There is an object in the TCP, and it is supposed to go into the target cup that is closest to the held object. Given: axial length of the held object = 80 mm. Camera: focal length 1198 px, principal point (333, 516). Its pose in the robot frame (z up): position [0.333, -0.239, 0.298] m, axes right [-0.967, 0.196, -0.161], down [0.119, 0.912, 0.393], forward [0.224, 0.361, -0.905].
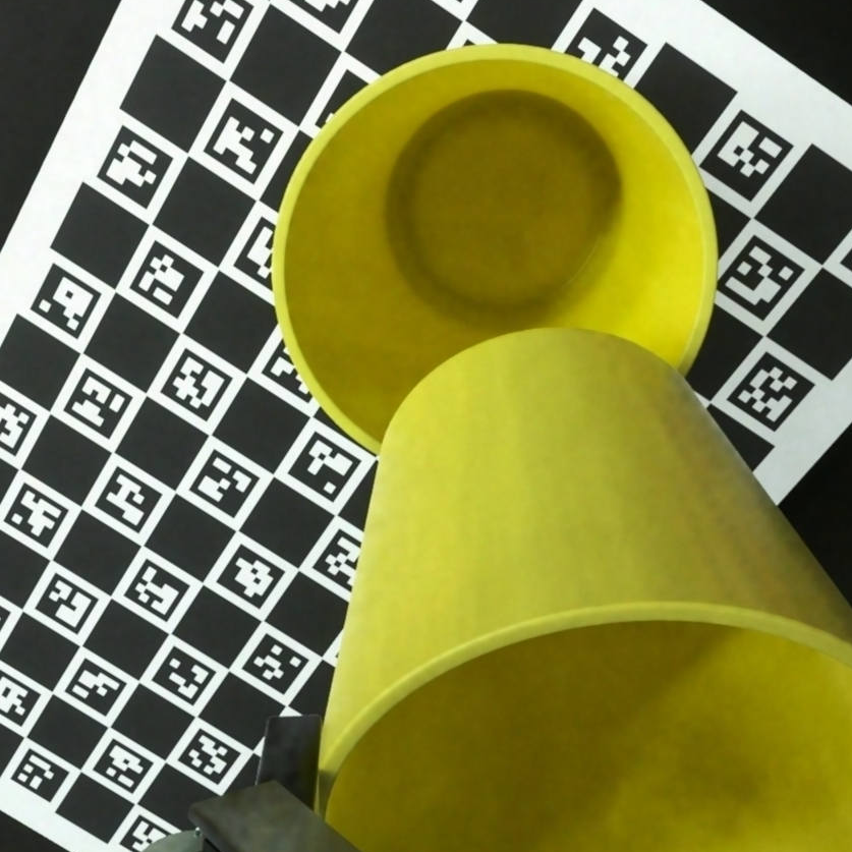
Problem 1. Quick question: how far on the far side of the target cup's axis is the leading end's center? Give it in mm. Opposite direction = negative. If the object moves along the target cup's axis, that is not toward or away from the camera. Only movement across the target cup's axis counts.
30.3
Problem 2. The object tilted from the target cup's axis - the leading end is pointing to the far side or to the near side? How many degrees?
14° to the near side
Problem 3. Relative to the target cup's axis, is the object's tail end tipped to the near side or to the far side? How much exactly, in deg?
14° to the far side
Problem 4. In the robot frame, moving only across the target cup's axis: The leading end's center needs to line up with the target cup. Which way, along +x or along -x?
+x
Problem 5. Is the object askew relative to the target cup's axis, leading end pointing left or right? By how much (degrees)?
8° left
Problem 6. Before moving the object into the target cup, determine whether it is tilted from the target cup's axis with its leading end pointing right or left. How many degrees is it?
8° left
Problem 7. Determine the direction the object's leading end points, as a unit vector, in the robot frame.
[0.09, -0.27, -0.96]
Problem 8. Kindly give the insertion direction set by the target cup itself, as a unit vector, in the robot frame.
[0.00, 0.00, -1.00]
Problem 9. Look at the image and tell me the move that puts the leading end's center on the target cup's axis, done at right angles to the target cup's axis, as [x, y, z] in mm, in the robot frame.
[5.1, -32.2, 0.0]
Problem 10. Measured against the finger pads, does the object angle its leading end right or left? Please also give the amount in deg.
0°
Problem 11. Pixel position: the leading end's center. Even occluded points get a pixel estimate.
(541, 466)
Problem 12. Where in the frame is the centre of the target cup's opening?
(488, 281)
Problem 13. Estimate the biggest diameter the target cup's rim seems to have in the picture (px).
420
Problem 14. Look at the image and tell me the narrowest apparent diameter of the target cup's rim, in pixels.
410
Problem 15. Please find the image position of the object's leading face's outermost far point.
(522, 589)
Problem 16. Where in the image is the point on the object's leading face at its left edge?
(379, 467)
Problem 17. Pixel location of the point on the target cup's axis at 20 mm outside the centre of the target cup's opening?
(482, 308)
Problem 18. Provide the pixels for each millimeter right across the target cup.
5.7
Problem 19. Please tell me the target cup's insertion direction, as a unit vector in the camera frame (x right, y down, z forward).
[0.16, -0.39, 0.91]
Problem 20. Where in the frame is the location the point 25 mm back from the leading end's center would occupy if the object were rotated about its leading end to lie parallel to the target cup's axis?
(540, 523)
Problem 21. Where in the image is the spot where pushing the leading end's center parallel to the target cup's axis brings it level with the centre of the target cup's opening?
(541, 448)
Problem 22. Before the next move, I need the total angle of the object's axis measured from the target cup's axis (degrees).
16
